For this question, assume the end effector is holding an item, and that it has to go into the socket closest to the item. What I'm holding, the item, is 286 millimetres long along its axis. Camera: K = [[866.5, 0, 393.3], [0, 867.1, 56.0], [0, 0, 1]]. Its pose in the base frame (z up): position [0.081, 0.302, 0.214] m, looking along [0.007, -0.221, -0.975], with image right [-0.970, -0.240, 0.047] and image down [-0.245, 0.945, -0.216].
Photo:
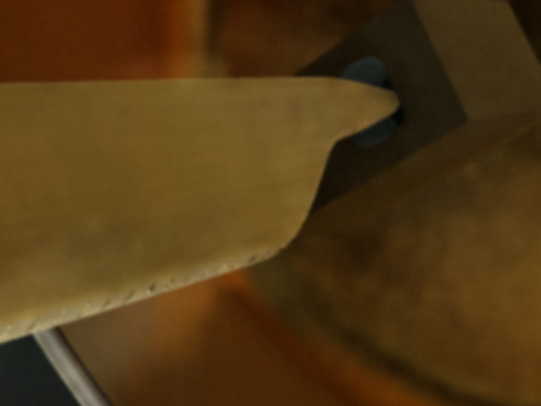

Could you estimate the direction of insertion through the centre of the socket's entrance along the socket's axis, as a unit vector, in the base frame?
[-0.54, -0.33, -0.78]

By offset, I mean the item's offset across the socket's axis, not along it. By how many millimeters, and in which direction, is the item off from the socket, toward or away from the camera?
5.0 mm toward the camera

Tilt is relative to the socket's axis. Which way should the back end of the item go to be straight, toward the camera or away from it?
Away from the camera, by 6°.

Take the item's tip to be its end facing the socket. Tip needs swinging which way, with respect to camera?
Toward the camera.

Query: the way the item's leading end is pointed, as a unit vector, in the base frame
[-0.46, -0.31, -0.83]
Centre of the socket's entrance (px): [367, 102]
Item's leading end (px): [386, 104]
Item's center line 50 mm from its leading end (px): [172, 127]
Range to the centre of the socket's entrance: 14.6 cm
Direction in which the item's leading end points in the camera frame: [0.48, 0.00, 0.88]
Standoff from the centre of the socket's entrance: 1.4 mm
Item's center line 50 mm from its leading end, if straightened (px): [141, 128]
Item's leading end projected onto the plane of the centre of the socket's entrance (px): [391, 104]
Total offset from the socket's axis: 5.0 mm
